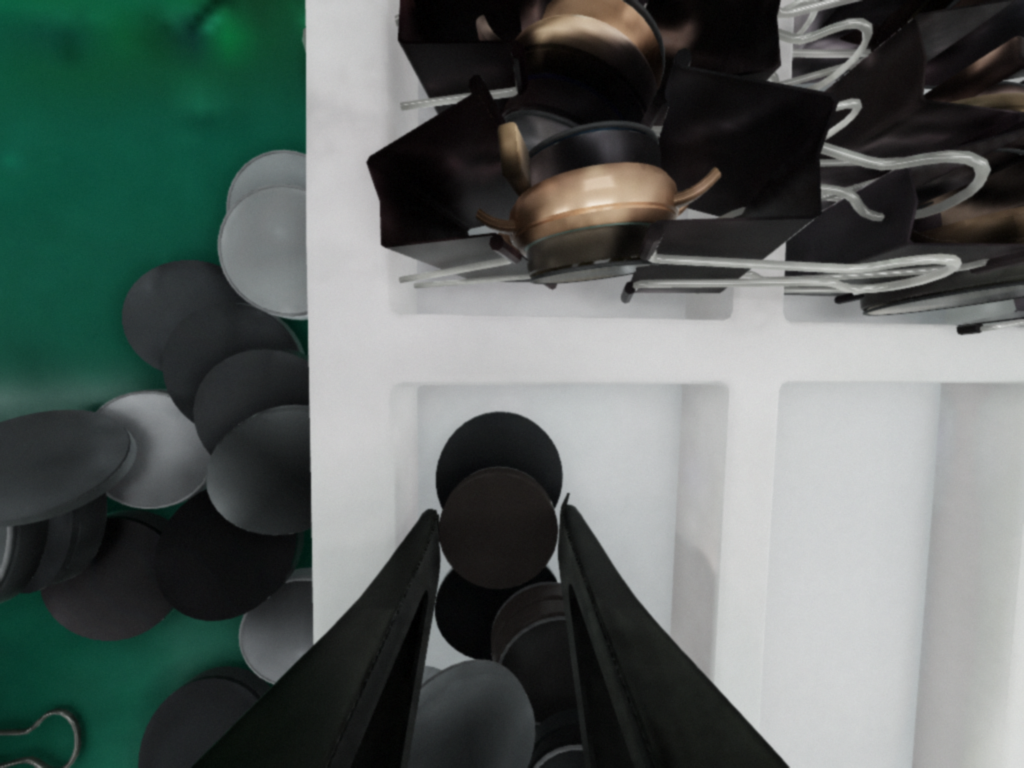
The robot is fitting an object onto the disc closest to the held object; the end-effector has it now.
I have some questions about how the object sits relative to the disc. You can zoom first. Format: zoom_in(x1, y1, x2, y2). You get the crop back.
zoom_in(280, 320, 650, 690)
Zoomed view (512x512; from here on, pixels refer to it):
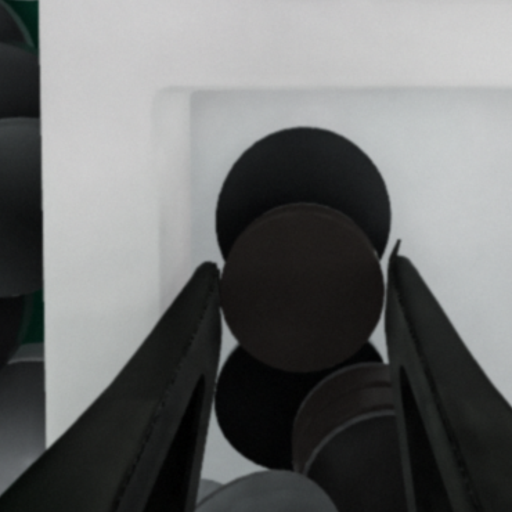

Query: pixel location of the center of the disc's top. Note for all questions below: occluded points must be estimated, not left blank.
[305, 219]

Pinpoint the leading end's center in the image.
[303, 277]

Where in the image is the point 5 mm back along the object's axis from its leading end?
[302, 288]

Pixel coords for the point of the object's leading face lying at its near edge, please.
[291, 203]

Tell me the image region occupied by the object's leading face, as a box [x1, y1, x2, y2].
[227, 203, 378, 350]

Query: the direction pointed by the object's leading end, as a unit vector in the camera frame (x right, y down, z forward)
[-0.01, -0.05, 1.00]

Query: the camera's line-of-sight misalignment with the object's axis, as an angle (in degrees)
25°

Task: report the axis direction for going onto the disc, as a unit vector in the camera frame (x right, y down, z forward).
[-0.10, -0.05, 0.99]

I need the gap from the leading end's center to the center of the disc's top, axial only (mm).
2.3 mm

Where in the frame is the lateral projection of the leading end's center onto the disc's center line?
[306, 223]

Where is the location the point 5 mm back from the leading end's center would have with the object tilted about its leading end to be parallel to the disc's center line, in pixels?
[304, 288]

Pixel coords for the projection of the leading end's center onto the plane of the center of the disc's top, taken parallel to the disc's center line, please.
[302, 273]

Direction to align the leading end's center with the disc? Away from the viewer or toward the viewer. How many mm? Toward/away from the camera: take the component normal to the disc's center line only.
Toward, 12.1 mm

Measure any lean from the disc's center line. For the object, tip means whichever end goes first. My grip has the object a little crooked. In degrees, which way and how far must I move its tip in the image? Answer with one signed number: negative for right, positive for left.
5°

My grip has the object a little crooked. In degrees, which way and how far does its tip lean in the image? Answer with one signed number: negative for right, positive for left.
-5°
